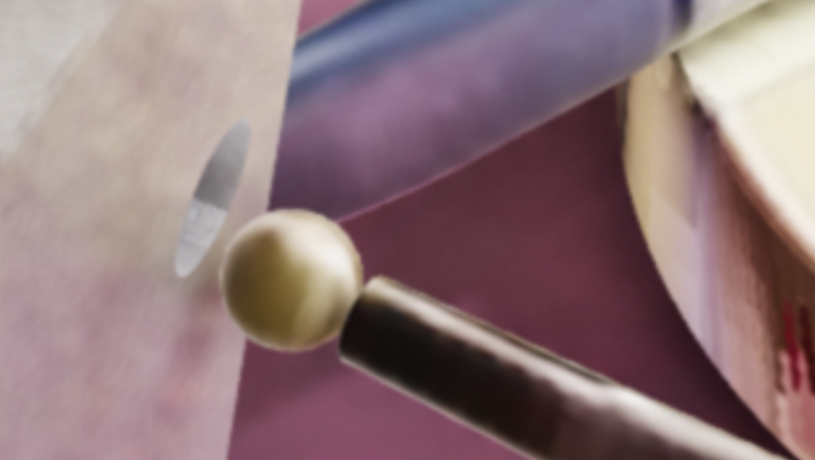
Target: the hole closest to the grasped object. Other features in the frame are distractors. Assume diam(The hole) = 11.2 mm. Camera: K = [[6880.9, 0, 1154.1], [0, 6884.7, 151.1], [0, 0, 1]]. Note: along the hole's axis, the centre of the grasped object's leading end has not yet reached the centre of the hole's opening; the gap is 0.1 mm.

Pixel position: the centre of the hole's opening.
[213, 197]
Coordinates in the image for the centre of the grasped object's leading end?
[229, 250]
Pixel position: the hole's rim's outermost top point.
[245, 118]
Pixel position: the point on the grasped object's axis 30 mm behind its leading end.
[625, 440]
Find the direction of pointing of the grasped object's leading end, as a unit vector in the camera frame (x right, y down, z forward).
[-0.90, -0.42, 0.13]
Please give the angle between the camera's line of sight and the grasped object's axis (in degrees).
76.1 degrees
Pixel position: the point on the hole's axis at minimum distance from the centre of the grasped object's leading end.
[214, 198]
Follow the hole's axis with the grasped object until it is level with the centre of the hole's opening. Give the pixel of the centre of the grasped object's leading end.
[227, 249]
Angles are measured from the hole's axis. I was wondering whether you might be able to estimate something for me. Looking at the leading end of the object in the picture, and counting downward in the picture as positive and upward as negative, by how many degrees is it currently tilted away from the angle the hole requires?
-3.4°
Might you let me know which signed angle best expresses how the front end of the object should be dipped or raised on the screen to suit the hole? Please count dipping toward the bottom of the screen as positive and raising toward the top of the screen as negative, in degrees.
+3.4°
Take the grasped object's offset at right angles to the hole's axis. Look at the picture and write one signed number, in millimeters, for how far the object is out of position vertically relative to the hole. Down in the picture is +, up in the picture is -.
+2.8 mm
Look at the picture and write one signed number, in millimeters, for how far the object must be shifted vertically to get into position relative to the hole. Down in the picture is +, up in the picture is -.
-2.8 mm
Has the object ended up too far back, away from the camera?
Yes
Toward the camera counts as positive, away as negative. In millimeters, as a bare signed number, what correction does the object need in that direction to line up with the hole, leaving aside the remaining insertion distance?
9.7
